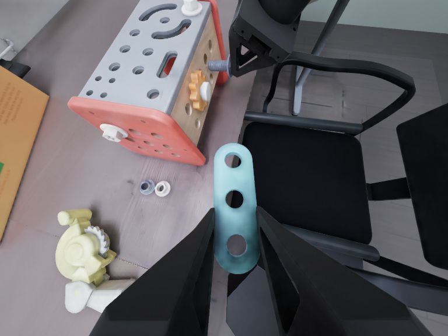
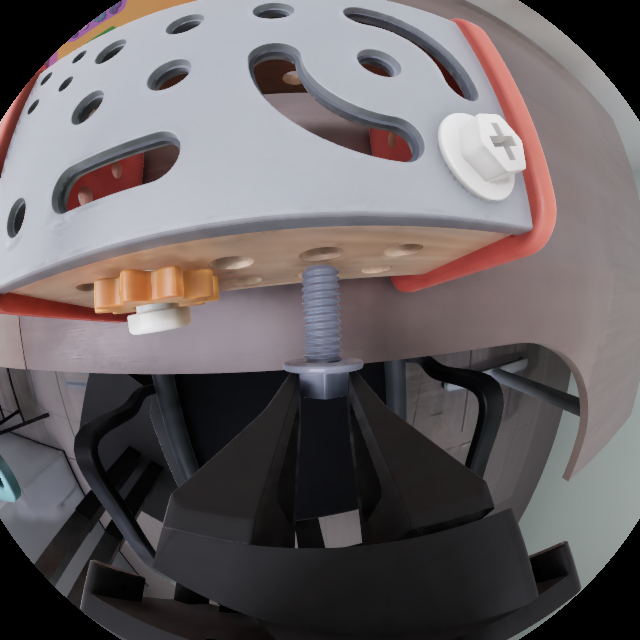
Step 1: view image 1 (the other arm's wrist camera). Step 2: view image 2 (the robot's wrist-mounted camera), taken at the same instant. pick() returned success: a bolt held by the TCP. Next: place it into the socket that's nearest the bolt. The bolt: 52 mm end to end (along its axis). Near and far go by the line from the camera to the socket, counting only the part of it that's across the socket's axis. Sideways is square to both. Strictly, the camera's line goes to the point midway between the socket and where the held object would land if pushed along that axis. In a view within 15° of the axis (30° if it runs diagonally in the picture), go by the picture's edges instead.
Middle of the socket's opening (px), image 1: x=205, y=60
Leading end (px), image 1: x=209, y=65
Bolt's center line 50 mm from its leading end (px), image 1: x=236, y=65
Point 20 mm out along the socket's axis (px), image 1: x=216, y=59
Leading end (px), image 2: x=321, y=268
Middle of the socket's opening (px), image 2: x=321, y=254
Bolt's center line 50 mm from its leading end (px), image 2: x=324, y=388
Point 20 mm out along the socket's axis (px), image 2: x=327, y=305
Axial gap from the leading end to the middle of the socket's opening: 0.0033 m
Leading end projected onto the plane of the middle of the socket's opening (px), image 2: x=320, y=260
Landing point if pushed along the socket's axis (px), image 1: x=207, y=65
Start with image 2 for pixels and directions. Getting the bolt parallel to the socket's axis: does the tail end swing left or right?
Right
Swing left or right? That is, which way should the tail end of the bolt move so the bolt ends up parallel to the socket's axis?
Right
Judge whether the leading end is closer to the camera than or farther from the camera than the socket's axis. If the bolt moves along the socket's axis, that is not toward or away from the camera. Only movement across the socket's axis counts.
Farther
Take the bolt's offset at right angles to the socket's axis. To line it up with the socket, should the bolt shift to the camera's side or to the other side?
the camera's side
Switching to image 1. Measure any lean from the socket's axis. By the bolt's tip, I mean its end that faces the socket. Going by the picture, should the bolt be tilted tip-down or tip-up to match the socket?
tip-down
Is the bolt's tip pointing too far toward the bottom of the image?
No
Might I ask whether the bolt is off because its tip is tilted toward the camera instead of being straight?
No
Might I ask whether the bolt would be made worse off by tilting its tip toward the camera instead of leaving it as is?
No
